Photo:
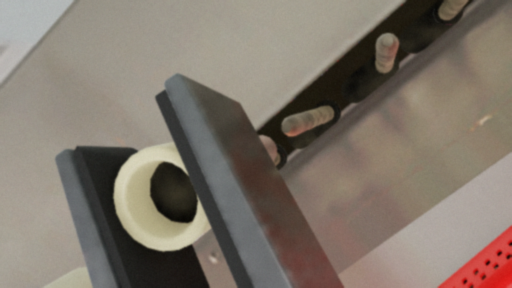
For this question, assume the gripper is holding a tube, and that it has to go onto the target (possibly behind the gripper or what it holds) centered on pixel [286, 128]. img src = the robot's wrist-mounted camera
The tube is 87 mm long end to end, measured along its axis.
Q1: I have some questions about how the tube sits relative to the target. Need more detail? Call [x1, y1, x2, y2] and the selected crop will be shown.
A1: [210, 110, 310, 210]
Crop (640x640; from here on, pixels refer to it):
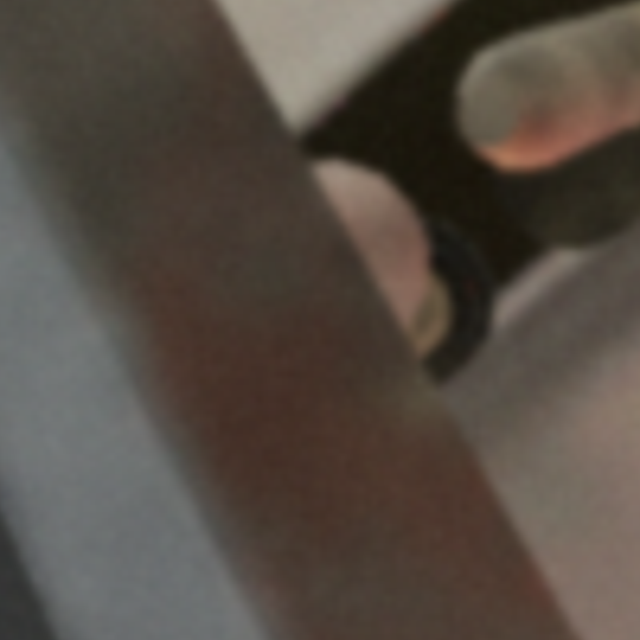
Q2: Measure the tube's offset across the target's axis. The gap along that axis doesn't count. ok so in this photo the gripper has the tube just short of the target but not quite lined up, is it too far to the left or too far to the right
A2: too far to the left
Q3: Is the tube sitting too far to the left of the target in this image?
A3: Yes
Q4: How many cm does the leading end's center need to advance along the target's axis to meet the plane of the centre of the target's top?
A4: Can't tell exactly when looking along the axis: about 0.20 to 2.20 cm. A look from the side would settle it.
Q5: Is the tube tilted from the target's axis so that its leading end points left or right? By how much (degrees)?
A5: Unclear from this view: probably between 19 deg left and 18 deg right. A closer look or another angle would help.
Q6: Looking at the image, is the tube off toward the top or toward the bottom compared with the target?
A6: It's off toward the bottom of the image.
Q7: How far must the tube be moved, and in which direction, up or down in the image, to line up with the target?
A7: 7.9 mm up
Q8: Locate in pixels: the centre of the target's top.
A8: [487, 116]
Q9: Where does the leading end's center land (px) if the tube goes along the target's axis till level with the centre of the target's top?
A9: [380, 237]
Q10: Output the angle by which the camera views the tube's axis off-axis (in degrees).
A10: 15
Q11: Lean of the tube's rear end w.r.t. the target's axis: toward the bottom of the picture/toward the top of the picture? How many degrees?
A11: Can't tell exactly from this view: somewhere between 22 deg up and 15 deg down. A closer look or another angle would help.
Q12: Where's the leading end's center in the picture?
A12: [330, 261]
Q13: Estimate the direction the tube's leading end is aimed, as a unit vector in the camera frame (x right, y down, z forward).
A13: [0.25, -0.10, 0.96]
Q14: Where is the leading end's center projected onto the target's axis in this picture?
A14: [443, 132]
